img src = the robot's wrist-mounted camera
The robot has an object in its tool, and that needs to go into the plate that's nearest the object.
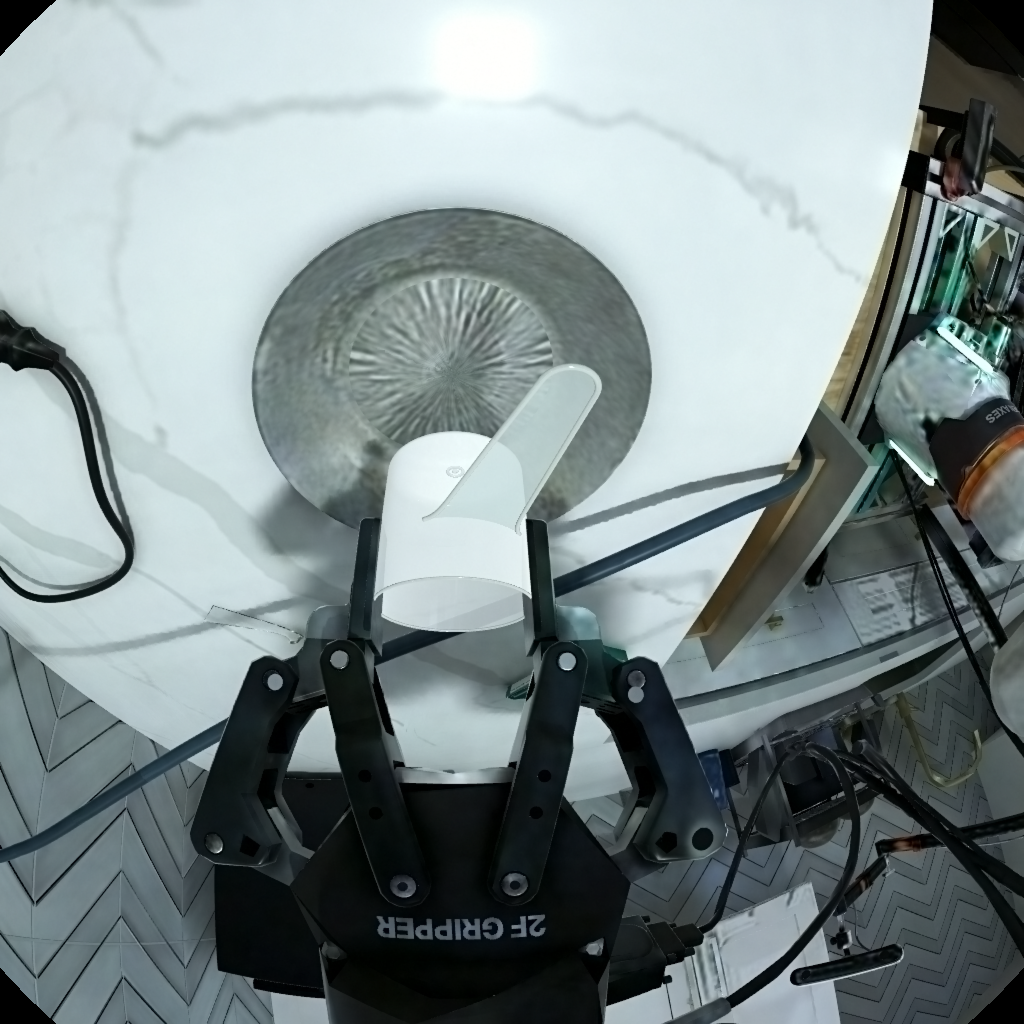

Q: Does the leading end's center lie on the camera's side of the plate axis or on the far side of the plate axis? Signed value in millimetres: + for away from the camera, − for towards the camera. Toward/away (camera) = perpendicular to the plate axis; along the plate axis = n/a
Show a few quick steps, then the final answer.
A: Leading end at x=455, y=470, plate at x=454, y=414
Gap along the axis ≈ 6.8 mm
Pushed straight in, it lands at x=454, y=457
Its miss has a component of 42.5 px away from the camera
Scale that way ≈ 2.36 px/mm
Offset = 42.5 / 2.36 = 18.0 mm
So: 18.0
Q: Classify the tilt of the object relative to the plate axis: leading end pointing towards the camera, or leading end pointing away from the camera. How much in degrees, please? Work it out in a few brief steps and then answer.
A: If it were straight, the object would be seen about 42° from end-on
It's seen about 54° from end-on
Its rear end leans 54 - 42 = 12° away from the camera, so its leading end points towards the camera
So: towards, 12 degrees
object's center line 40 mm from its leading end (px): x=453, y=581
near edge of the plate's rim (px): x=444, y=210
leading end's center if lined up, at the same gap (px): x=455, y=427
